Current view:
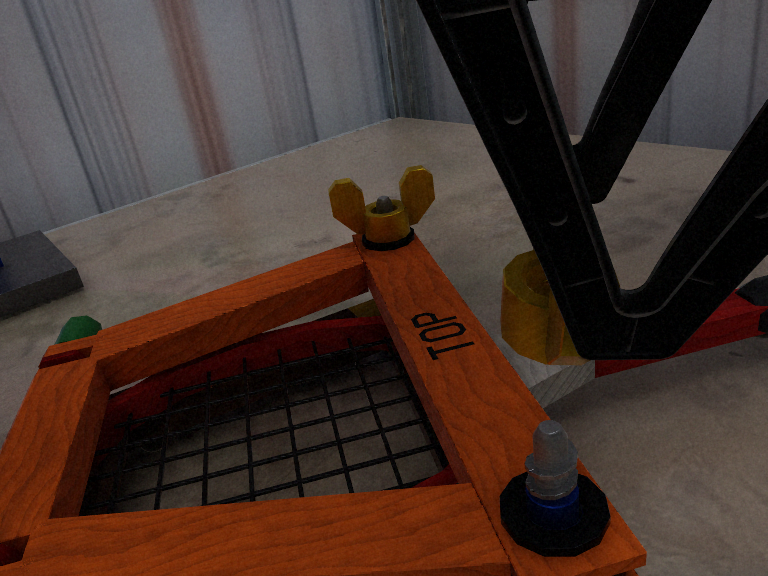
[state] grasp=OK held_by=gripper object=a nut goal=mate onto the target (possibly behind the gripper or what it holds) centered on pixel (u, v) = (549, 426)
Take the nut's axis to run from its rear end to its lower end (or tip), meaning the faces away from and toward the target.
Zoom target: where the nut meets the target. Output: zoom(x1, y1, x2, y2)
zoom(450, 260, 640, 450)
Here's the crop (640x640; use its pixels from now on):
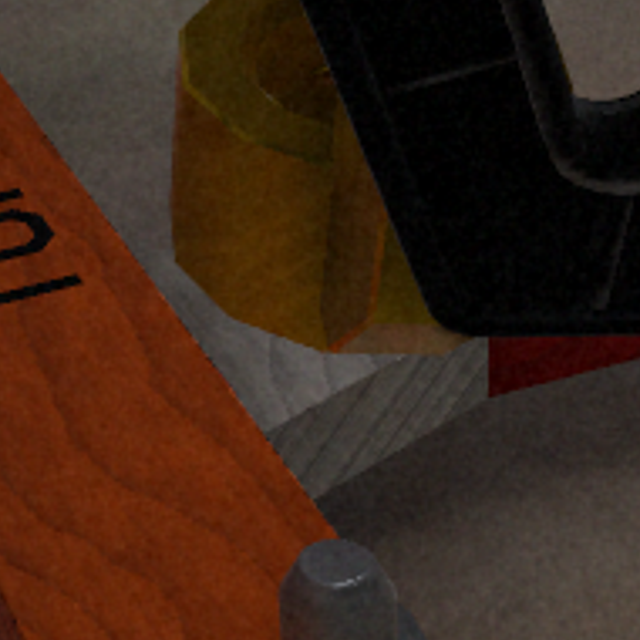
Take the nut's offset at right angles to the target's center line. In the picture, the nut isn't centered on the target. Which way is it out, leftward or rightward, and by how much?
Rightward, 1.6 mm
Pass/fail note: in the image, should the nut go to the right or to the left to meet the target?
To the left
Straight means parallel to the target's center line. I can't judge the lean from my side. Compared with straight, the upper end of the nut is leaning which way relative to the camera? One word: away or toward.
toward
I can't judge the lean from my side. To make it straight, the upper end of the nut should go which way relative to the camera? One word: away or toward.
away
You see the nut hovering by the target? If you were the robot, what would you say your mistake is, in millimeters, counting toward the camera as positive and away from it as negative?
+0.9 mm
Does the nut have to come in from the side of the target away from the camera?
No
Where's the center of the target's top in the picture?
(335, 561)
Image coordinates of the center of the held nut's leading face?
(350, 239)
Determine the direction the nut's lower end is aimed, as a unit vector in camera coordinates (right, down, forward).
[0.06, 0.81, 0.58]
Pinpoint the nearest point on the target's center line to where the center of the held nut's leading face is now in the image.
(322, 232)
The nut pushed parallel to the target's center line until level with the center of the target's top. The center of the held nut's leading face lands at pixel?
(361, 570)
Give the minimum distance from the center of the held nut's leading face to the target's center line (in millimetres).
1.9
